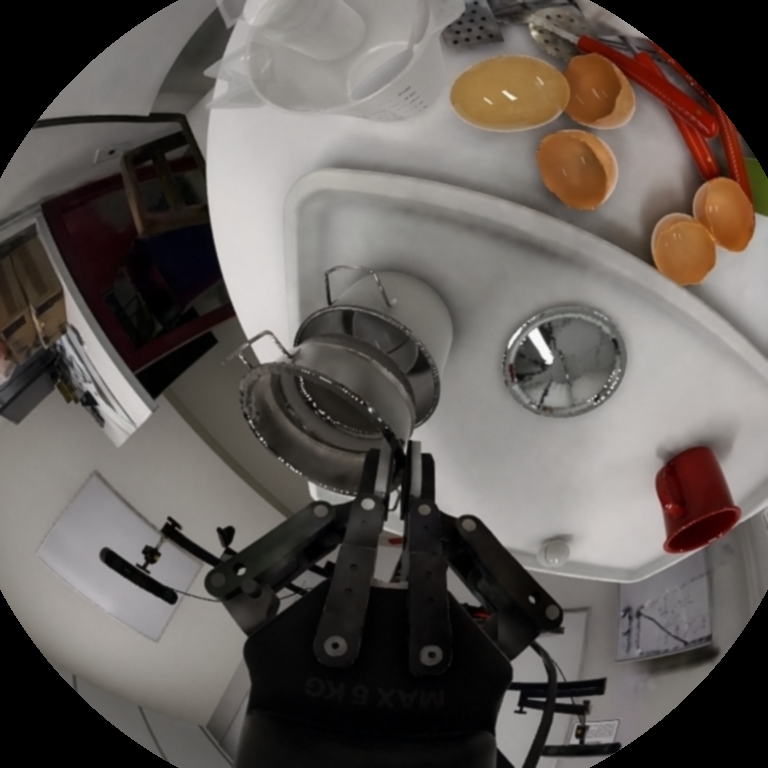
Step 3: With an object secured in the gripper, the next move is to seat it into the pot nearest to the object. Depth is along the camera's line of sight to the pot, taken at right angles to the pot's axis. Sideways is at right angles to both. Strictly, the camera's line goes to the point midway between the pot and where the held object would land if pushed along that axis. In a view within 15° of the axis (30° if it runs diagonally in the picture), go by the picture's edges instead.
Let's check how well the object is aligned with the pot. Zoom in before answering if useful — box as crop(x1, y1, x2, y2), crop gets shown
crop(220, 270, 520, 570)
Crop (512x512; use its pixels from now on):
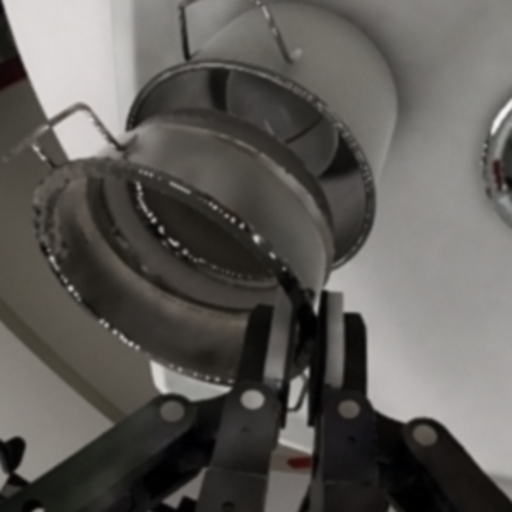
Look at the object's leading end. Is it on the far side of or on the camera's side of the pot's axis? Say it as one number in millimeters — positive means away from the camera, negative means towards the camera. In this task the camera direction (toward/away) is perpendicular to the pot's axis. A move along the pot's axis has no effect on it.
8.3
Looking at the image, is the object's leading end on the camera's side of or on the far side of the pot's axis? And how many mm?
Far side, 8.3 mm
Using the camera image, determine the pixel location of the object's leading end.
(225, 204)
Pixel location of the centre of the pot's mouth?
(239, 186)
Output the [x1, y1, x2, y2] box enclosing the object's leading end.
[130, 106, 333, 282]
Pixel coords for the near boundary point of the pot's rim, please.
(298, 95)
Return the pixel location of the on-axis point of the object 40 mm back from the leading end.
(171, 284)
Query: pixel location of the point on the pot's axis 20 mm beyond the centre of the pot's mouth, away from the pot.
(216, 223)
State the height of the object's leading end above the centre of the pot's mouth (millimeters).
3.5 mm
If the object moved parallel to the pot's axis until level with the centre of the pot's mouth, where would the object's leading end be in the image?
(228, 198)
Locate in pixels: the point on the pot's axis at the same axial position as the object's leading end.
(235, 192)
